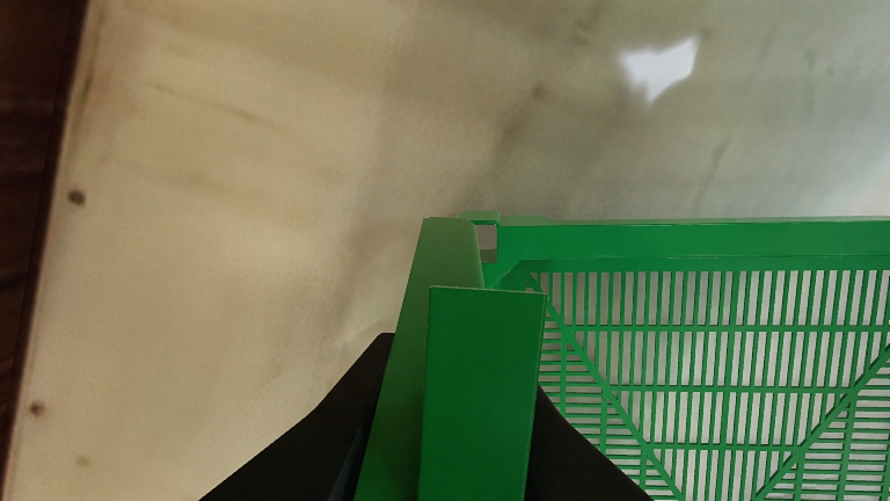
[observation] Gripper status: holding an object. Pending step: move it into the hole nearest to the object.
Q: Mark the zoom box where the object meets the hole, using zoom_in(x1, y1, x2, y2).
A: zoom_in(350, 140, 520, 310)
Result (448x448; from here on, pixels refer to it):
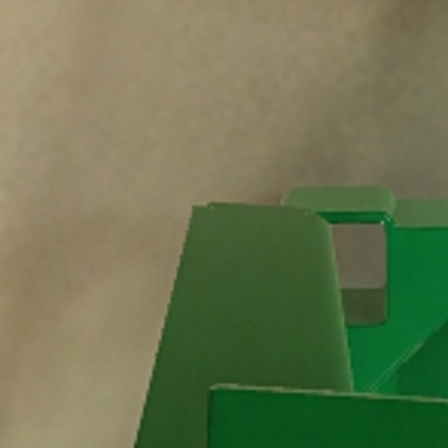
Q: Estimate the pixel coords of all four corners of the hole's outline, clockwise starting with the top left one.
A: (279, 222), (386, 220), (387, 325), (281, 326)
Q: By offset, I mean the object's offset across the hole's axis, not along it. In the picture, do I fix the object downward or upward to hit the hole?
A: Fix it downward in the picture.
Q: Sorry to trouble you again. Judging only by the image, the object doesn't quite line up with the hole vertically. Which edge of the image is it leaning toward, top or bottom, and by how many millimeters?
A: Top, 4.7 mm
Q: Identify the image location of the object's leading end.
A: (259, 257)
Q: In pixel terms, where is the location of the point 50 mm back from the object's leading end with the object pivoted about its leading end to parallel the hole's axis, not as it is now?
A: (222, 346)
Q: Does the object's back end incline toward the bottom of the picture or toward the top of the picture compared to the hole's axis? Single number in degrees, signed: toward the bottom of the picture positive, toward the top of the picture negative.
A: +3
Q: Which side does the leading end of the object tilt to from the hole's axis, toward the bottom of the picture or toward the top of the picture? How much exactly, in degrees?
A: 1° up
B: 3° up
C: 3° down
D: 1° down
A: B
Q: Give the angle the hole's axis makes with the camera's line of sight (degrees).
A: 12°
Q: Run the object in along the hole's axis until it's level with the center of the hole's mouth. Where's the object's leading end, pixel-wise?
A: (265, 242)
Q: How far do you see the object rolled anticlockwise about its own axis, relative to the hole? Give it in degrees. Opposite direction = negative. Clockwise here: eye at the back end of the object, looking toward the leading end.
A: -6
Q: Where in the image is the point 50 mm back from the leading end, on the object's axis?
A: (254, 368)
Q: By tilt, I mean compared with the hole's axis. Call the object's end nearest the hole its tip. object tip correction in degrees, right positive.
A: 4
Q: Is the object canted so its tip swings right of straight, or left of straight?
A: Left
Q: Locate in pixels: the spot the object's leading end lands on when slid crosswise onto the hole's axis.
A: (330, 290)
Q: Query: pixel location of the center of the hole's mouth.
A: (333, 274)
